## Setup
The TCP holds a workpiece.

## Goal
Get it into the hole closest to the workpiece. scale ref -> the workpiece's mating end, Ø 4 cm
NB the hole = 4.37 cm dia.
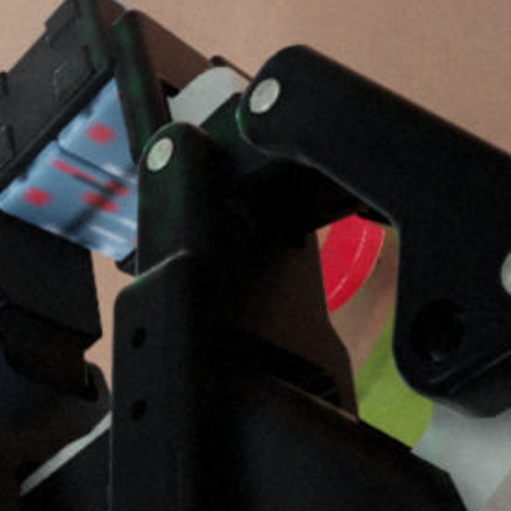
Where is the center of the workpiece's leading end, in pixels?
(321, 244)
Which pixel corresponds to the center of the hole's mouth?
(316, 321)
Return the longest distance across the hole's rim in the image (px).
188 px
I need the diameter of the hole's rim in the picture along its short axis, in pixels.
88 px
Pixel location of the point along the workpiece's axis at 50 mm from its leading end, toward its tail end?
(161, 157)
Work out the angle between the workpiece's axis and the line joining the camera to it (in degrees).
45.6 degrees
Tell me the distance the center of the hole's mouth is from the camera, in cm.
22.6 cm
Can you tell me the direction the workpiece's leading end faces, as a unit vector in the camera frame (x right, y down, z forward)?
[0.67, 0.37, 0.64]
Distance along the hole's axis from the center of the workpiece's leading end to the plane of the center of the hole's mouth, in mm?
9.4 mm
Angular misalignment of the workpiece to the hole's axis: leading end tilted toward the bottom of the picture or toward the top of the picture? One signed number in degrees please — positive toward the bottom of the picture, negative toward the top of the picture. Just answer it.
-3.6
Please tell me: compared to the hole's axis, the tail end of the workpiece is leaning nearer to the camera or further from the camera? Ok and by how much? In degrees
Nearer, 18.6 degrees
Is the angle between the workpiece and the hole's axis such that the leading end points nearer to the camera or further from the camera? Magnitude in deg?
Further, 18.6 degrees
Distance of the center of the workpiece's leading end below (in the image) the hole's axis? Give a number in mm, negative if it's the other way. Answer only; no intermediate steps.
-15.9
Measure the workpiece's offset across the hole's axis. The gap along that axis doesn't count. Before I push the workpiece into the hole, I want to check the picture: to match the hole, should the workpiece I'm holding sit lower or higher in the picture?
lower
